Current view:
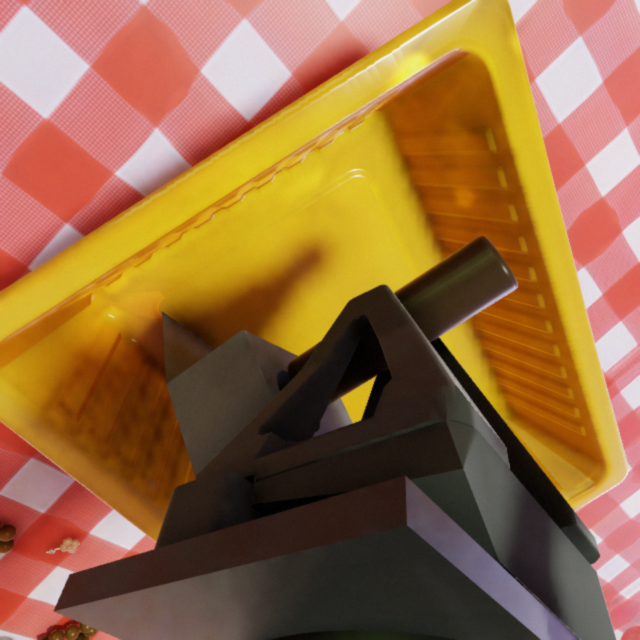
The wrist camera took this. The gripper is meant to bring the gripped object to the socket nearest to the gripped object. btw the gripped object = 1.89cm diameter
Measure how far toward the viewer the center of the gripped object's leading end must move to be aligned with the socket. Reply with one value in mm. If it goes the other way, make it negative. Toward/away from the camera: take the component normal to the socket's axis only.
2.1

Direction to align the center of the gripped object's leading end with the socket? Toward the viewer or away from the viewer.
Toward

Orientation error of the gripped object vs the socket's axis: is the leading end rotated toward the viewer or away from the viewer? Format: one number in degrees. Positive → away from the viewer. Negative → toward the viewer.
2

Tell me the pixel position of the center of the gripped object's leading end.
(303, 386)

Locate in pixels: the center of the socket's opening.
(299, 400)

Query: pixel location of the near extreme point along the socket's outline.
(288, 407)

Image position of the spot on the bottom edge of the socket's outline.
(318, 430)

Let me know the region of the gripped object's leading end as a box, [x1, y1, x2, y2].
[285, 362, 320, 411]

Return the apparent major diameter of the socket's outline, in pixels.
71

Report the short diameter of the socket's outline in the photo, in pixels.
25

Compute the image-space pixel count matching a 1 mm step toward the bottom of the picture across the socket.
3.1

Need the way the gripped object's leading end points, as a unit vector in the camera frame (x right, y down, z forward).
[-0.80, 0.54, 0.27]

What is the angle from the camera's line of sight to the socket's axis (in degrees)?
70

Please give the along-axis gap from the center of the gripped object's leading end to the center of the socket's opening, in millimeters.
3.2

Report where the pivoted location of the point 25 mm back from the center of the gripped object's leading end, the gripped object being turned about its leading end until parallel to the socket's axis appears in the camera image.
(365, 346)
